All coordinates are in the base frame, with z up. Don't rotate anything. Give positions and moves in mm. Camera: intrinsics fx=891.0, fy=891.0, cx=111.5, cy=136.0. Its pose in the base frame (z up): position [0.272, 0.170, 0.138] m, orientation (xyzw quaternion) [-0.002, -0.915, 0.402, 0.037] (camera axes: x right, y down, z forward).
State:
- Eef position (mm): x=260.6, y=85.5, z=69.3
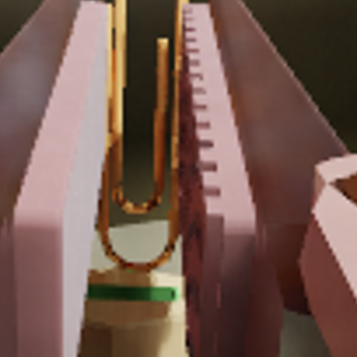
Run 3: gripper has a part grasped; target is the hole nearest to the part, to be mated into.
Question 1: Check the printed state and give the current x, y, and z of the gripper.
x=260.6, y=85.5, z=69.3
